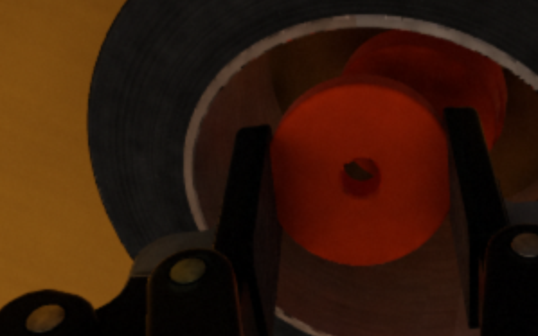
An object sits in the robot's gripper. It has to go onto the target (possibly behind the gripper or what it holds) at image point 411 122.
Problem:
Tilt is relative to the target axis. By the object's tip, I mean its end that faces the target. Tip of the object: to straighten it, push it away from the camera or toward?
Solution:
Toward

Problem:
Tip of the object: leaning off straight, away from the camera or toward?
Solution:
Away

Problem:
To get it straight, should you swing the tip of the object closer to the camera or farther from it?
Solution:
closer

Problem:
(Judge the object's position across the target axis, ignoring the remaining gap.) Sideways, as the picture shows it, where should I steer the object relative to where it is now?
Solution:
Further right

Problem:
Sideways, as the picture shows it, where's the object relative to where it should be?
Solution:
Too far left

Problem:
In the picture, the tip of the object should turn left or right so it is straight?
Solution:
right

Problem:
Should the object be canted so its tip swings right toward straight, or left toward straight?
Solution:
Right

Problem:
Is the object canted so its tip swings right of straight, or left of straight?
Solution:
Left
